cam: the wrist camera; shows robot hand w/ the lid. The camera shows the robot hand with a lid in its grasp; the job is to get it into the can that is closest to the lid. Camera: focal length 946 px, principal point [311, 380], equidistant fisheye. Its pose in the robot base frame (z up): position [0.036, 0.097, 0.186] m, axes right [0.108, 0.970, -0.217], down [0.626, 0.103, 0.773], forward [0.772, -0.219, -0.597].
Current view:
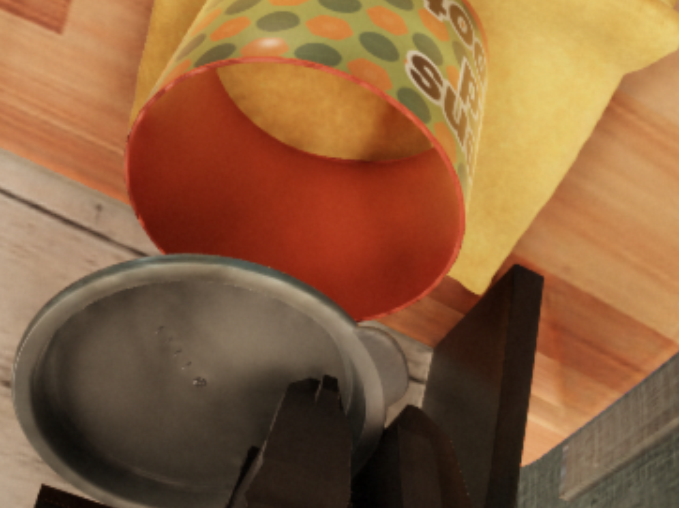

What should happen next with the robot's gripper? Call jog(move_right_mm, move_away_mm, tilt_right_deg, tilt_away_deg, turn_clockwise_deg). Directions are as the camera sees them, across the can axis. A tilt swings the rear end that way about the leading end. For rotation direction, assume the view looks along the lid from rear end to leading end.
jog(4.0, -21.6, -11, 12, 0)
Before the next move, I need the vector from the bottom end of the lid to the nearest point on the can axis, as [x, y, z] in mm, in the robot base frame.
[-18.3, 12.1, 0.0]
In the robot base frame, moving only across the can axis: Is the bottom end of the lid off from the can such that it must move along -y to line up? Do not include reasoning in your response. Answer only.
no
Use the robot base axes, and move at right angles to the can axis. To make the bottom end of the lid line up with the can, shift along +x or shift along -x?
-x
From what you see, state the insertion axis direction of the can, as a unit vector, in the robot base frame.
[0.00, 0.00, -1.00]
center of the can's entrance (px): [289, 206]
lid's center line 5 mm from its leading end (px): [197, 406]
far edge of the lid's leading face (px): [172, 482]
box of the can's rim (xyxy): [129, 63, 458, 320]
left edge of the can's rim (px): [129, 149]
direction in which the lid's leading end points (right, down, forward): [-0.02, -0.70, 0.72]
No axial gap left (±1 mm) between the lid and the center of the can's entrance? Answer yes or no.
no
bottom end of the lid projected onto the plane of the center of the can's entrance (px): [241, 273]
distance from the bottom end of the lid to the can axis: 22.0 mm
